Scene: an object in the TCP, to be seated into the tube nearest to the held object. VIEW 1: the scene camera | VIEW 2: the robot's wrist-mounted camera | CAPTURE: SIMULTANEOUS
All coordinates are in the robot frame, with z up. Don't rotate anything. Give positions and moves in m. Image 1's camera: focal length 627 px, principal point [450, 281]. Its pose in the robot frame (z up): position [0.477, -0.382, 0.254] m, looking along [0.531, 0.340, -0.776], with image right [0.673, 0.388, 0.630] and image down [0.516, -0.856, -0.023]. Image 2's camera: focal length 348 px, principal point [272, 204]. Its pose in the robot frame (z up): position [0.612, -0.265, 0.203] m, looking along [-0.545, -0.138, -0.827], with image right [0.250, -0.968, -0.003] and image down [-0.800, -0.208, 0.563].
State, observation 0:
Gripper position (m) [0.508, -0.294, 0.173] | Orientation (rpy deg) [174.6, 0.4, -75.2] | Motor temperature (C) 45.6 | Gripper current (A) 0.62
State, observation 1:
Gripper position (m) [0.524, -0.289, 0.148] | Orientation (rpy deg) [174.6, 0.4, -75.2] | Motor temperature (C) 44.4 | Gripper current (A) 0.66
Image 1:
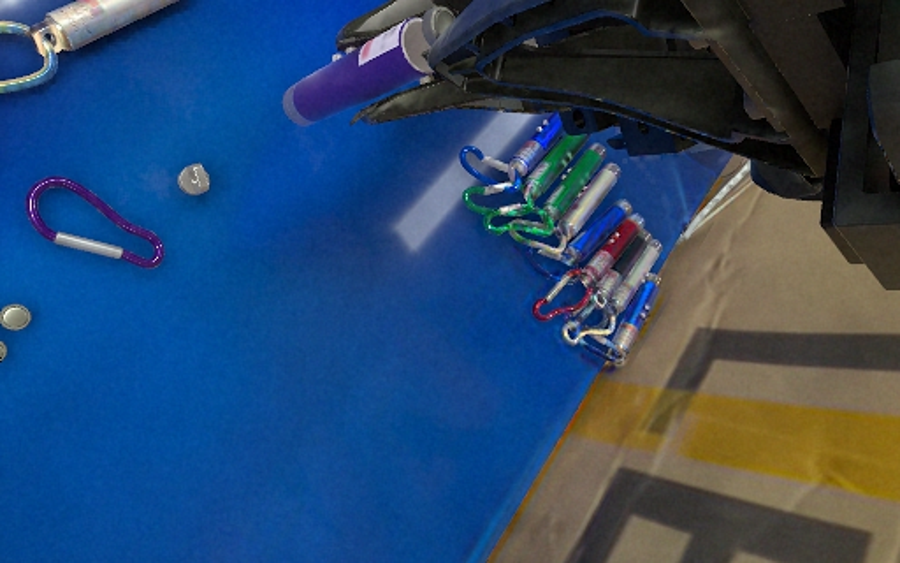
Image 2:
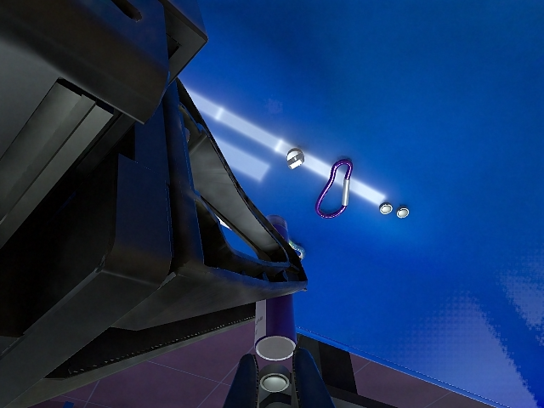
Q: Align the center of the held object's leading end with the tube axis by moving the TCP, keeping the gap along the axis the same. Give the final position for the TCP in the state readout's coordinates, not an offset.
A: [0.526, -0.289, 0.148]
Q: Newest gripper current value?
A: 0.66 A
